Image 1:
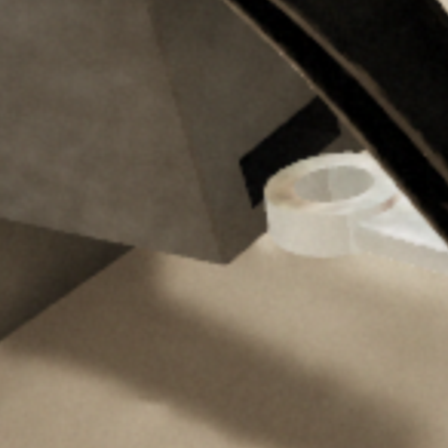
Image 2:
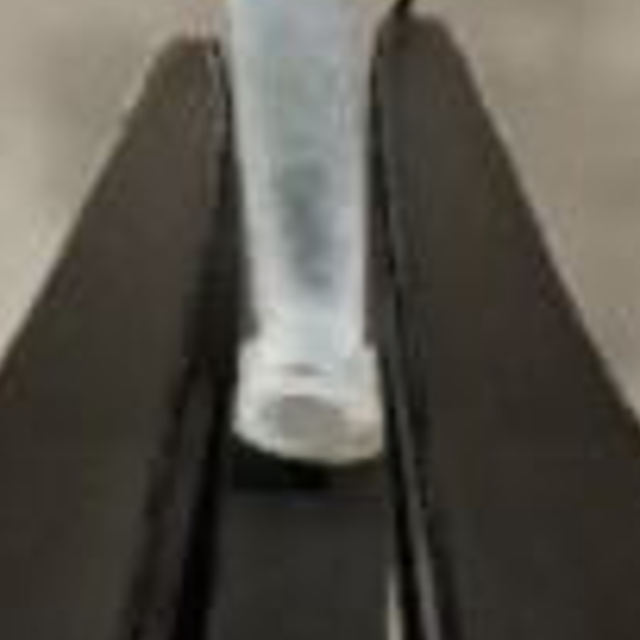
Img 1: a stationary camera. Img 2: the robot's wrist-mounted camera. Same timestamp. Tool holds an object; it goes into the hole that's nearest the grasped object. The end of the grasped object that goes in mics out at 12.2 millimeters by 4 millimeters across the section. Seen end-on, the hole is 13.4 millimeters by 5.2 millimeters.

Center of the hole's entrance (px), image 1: (290, 147)
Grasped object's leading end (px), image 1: (283, 189)
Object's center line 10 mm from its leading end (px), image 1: (369, 213)
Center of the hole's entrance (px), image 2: (239, 463)
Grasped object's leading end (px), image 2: (314, 439)
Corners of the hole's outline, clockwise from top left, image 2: (153, 432), (330, 436), (327, 492), (146, 487)
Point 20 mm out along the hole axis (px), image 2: (213, 338)
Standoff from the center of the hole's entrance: 3.7 mm
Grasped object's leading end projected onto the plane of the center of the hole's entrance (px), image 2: (317, 459)
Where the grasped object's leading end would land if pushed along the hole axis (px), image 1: (252, 183)

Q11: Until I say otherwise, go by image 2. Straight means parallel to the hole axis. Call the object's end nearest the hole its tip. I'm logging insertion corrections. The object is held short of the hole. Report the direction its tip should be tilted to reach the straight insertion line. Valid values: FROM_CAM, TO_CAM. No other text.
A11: FROM_CAM

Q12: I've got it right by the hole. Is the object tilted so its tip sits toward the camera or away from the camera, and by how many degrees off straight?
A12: Tip toward the camera, 2.9°

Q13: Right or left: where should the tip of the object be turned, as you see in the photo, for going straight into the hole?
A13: right

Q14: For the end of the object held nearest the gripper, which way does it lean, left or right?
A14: right

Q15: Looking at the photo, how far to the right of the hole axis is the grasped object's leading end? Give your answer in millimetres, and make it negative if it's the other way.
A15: 5.8

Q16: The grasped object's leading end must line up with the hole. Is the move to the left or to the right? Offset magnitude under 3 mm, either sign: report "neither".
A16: Left

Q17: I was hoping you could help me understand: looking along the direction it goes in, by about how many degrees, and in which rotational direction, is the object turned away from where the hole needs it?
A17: 6.9° clockwise

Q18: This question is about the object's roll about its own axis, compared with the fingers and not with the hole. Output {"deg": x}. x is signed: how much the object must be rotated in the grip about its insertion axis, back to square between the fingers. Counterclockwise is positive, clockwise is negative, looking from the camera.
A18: {"deg": 8.9}

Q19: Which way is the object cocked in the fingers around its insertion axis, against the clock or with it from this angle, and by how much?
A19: With the clock, 8.9°
